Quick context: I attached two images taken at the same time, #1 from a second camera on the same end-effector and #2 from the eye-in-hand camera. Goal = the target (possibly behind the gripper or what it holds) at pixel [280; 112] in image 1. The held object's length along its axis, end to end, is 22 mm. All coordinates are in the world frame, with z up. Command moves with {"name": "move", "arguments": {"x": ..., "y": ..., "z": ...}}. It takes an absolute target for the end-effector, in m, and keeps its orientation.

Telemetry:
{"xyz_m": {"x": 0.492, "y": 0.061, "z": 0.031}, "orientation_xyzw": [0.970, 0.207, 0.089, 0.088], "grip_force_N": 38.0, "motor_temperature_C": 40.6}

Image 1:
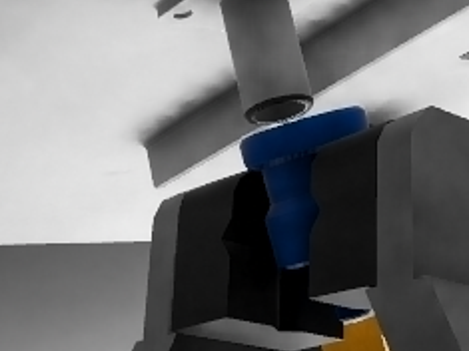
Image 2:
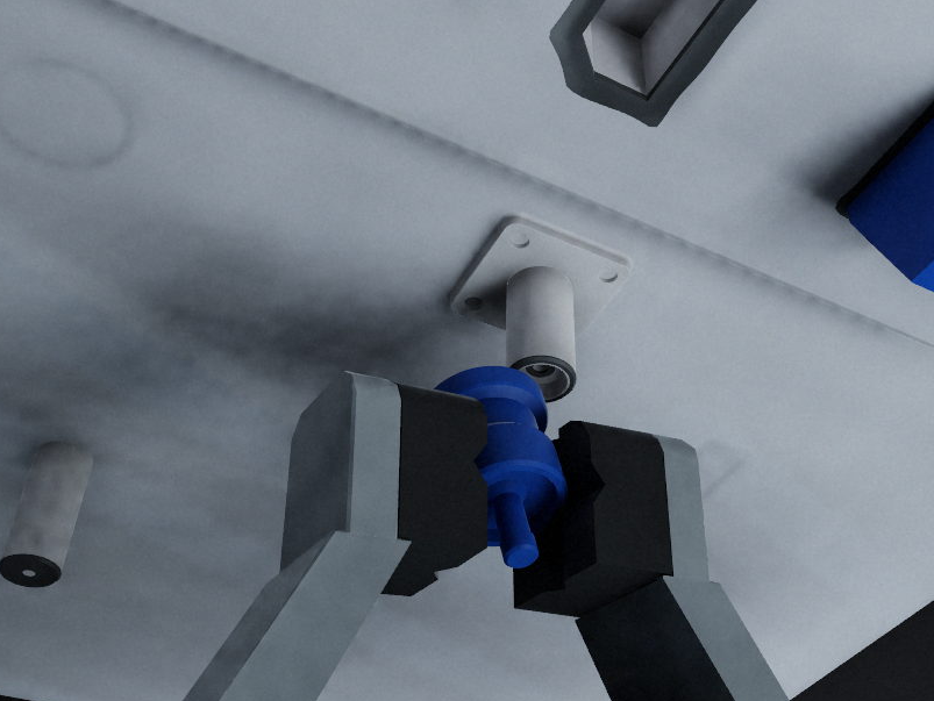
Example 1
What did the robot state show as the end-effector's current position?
{"x": 0.492, "y": 0.061, "z": 0.031}
